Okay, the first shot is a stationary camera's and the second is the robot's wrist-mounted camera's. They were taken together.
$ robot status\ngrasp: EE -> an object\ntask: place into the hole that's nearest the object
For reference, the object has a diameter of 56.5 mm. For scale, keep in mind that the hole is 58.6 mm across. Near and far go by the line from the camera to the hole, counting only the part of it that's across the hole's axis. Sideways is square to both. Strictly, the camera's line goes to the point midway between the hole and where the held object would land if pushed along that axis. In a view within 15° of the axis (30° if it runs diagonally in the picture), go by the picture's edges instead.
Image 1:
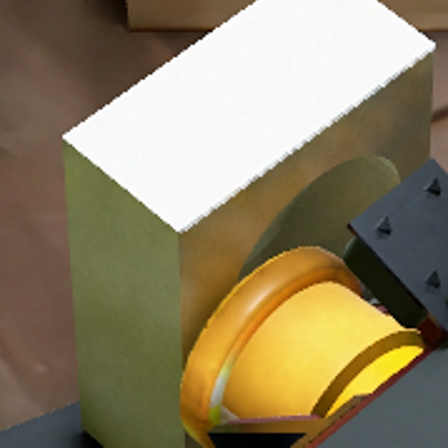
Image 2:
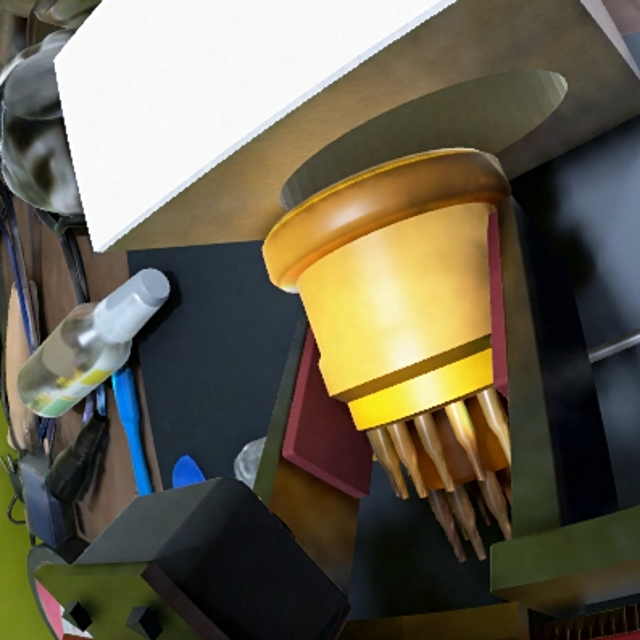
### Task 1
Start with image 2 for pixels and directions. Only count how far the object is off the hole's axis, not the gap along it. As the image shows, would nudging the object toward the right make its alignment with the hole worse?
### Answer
No
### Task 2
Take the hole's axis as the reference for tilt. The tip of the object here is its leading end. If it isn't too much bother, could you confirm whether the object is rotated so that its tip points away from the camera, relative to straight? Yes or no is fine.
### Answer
Yes
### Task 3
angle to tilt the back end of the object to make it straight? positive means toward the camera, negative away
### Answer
-4°
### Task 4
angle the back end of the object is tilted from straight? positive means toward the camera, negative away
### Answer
+4°
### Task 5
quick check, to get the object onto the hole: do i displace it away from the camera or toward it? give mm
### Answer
toward the camera, 21.7 mm
